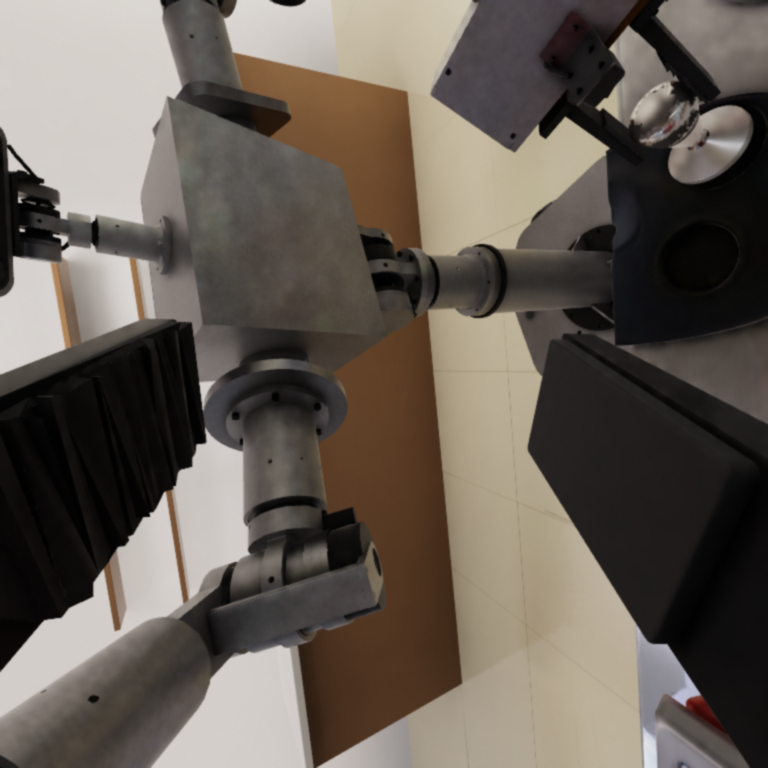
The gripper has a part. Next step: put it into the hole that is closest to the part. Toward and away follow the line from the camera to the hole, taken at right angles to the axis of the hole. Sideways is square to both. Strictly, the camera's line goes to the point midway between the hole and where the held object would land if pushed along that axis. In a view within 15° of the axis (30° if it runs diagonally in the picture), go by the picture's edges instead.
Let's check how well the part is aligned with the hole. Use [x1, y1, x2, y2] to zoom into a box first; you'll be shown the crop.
[598, 60, 768, 230]
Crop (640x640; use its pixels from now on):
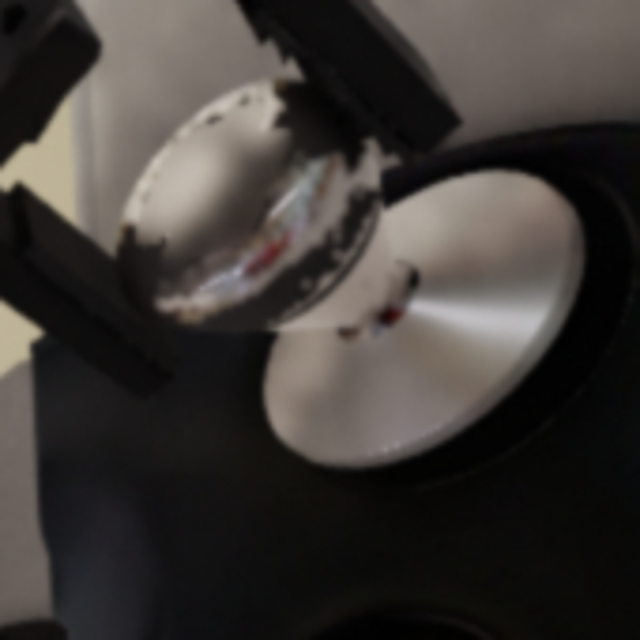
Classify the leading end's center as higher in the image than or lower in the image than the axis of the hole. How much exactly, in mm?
lower, 0.4 mm
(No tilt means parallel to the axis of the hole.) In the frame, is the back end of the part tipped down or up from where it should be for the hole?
up
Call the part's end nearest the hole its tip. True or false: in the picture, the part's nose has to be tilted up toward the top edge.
True
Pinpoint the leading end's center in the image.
(419, 329)
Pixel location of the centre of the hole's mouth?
(441, 332)
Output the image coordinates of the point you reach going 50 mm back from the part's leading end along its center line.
(297, 249)
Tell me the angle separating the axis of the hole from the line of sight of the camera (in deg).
28°
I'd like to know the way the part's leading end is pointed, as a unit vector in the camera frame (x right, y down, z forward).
[0.89, 0.06, 0.45]
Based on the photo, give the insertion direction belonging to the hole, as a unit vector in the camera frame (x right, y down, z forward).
[0.89, -0.13, 0.43]
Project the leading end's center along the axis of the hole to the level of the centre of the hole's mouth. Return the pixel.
(440, 334)
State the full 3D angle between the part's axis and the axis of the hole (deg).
11°
